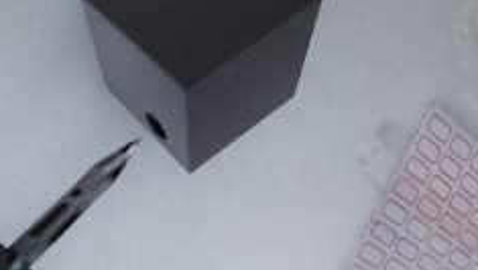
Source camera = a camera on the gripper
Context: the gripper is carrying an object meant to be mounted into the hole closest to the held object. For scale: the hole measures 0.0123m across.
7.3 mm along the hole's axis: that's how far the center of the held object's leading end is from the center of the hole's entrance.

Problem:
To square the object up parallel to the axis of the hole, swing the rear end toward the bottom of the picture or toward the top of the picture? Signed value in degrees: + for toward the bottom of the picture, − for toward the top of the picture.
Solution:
-9

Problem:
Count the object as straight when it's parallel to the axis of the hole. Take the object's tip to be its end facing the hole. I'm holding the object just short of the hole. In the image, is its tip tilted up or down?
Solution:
Up

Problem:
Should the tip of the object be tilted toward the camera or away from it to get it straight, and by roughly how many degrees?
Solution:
Away from the camera, 4°

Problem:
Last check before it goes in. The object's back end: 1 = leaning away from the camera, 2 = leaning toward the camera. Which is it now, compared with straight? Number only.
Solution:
1

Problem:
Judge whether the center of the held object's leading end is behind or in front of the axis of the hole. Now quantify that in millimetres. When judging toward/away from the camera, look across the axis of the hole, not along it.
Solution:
Can't tell exactly from this view: somewhere between 9.0 mm in front and 3.0 mm behind. A closer look or another angle would help.
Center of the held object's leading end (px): (140, 137)
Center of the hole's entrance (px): (156, 126)
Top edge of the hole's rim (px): (146, 112)
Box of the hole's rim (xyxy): [145, 112, 166, 139]
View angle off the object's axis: 80 degrees
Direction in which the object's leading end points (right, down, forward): [0.71, -0.69, 0.14]
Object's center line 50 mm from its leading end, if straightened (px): (25, 219)
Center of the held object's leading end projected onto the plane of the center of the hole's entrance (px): (156, 126)
